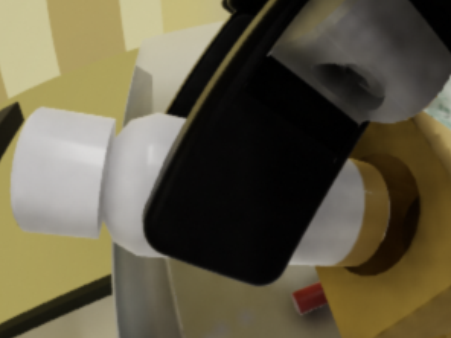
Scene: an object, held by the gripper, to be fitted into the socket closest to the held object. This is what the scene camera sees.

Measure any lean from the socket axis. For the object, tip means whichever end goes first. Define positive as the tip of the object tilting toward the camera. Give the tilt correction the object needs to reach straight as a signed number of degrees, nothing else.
-7
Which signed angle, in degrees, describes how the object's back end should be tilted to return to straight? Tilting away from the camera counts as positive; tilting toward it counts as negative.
-7°
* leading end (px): (360, 215)
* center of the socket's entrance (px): (368, 213)
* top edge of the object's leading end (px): (369, 166)
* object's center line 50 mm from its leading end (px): (102, 178)
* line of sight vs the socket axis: 44°
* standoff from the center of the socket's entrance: 2.3 mm
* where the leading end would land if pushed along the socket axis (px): (367, 216)
